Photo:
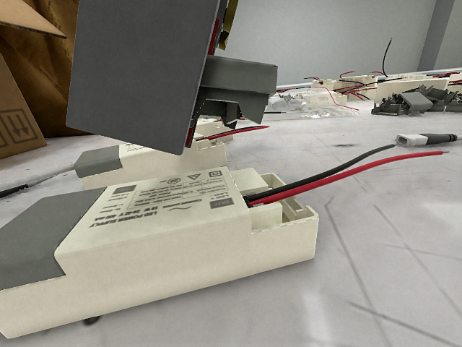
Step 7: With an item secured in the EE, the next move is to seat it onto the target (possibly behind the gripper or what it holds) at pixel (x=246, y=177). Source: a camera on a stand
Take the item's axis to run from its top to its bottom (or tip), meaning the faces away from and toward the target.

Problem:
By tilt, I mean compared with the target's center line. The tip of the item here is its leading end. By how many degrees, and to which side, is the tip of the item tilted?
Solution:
9° to the left
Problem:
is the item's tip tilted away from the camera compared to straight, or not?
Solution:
no
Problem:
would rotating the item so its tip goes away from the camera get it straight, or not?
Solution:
yes
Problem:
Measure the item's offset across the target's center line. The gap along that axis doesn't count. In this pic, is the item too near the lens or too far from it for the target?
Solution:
Too near
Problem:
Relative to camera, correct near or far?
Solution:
Far
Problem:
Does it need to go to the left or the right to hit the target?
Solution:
right
